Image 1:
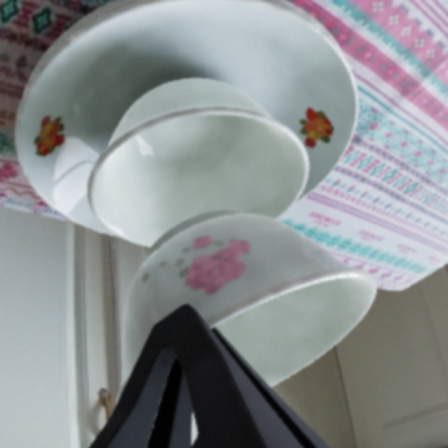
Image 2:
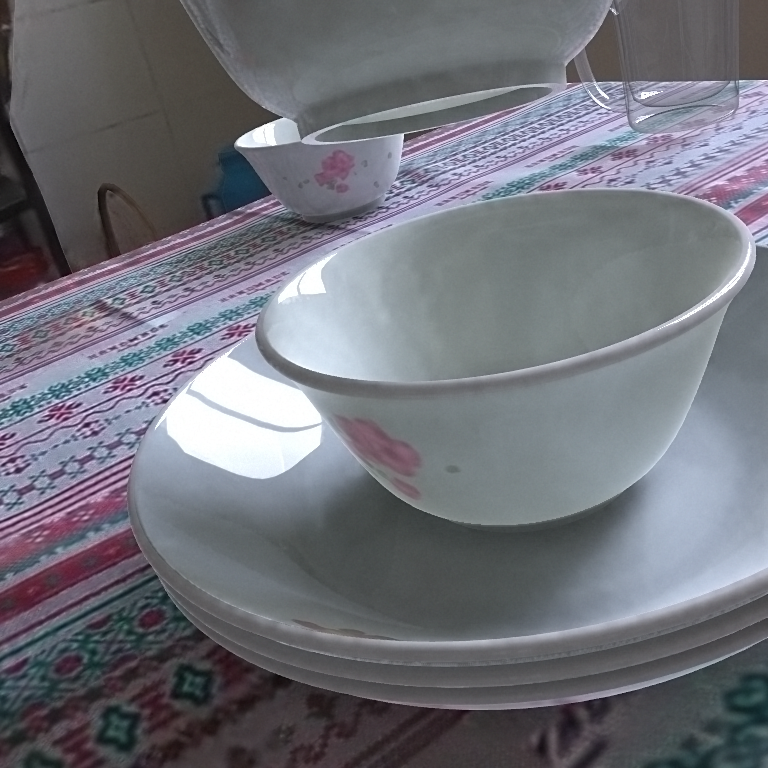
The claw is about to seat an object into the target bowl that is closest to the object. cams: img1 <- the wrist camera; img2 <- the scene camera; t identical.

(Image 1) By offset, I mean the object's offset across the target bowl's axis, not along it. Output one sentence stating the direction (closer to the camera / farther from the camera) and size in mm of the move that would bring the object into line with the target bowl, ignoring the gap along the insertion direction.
Move it 5.1 mm farther from the camera.

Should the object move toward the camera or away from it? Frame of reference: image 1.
away

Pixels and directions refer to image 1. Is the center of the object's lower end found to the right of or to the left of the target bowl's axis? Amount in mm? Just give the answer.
5.0 mm left

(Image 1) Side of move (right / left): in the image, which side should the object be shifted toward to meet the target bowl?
Right

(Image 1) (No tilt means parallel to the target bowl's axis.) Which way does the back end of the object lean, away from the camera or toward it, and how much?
Toward the camera, 3 degrees.
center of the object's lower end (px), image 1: (199, 253)
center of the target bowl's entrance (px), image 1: (201, 192)
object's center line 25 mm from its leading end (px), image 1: (223, 300)
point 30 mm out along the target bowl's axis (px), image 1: (210, 246)
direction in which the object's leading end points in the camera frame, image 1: [-0.37, -0.72, 0.58]
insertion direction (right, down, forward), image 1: [-0.11, -0.82, 0.56]
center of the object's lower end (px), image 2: (432, 116)
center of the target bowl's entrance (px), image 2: (492, 268)
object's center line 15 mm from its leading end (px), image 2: (418, 38)
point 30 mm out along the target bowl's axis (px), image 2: (466, 134)
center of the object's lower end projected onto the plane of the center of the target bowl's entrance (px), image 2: (465, 280)
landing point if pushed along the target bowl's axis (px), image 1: (189, 188)
